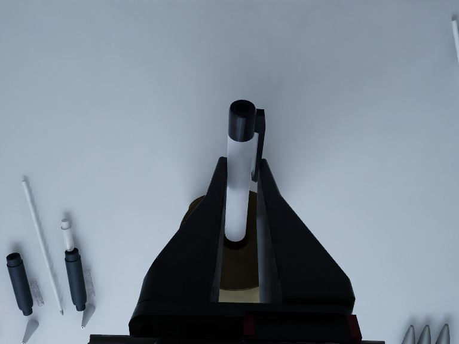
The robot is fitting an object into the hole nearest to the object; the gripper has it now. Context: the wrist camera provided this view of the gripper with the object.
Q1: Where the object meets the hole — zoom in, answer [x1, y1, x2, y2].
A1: [170, 170, 280, 280]
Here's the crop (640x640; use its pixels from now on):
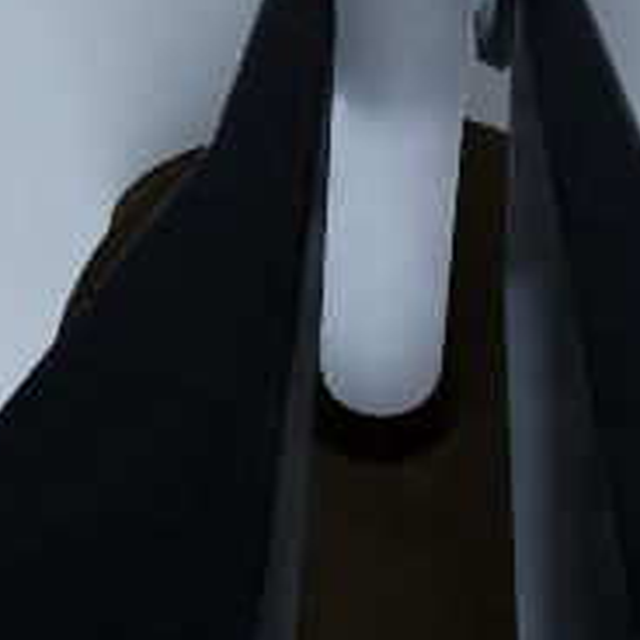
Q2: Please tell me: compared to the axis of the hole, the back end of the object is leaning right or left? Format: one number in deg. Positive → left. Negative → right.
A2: -1
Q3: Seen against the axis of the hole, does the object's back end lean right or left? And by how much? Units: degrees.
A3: 1° right
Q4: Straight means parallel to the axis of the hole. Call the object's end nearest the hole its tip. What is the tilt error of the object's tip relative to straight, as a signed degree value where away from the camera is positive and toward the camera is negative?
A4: -8°
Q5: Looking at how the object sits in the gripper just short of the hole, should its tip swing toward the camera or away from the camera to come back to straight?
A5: Its tip should swing 8° away from the camera.
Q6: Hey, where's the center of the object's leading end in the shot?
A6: (380, 367)
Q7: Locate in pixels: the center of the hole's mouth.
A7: (378, 382)
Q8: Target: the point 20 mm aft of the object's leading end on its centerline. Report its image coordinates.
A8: (390, 218)
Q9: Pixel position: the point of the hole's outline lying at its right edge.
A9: (467, 385)
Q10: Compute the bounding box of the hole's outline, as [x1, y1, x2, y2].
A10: [290, 304, 466, 462]
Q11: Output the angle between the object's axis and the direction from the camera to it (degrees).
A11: 35
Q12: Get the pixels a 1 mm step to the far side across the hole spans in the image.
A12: 10.7
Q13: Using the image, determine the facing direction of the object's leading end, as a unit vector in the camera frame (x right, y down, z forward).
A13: [-0.03, 0.67, 0.74]
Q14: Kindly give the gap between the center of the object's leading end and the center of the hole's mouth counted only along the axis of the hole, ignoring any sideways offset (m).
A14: 0.0031
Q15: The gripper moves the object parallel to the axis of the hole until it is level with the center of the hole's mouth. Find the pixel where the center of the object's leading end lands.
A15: (379, 384)
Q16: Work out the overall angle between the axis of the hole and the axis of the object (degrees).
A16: 8
